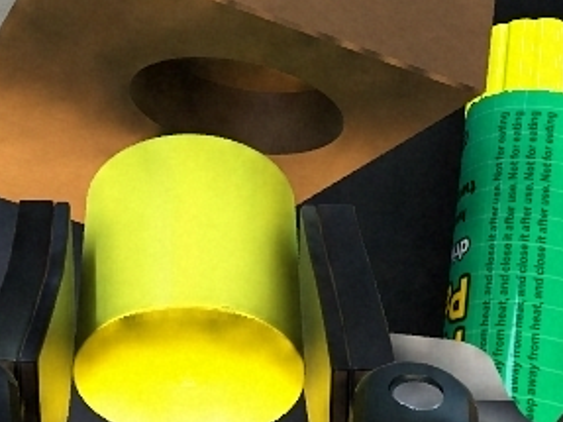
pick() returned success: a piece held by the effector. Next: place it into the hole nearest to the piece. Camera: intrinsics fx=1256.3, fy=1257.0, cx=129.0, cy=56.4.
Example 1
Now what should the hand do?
Tilt the piece's rear end 8° to the left and 23° away from the viewer, pivoting on its leading end. Move the piece 3.7 mm to the right and 1.5 mm away from the viewer. Then slide it straight in.
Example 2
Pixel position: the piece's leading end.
[190, 207]
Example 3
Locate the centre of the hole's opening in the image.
[235, 109]
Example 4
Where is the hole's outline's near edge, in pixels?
[245, 61]
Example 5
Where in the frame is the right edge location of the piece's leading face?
[293, 217]
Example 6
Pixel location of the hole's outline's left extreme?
[129, 87]
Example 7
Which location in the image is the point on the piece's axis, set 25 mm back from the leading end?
[188, 351]
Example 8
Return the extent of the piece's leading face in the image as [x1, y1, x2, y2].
[87, 133, 294, 273]
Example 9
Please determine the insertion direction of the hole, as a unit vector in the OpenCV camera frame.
[0.21, -0.88, 0.43]
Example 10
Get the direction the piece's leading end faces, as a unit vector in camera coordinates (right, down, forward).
[0.04, -0.66, 0.75]
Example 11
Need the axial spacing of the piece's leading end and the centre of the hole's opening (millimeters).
17.4 mm
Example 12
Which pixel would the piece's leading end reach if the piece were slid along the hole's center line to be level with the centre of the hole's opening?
[212, 100]
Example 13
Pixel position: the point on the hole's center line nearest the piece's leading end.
[214, 215]
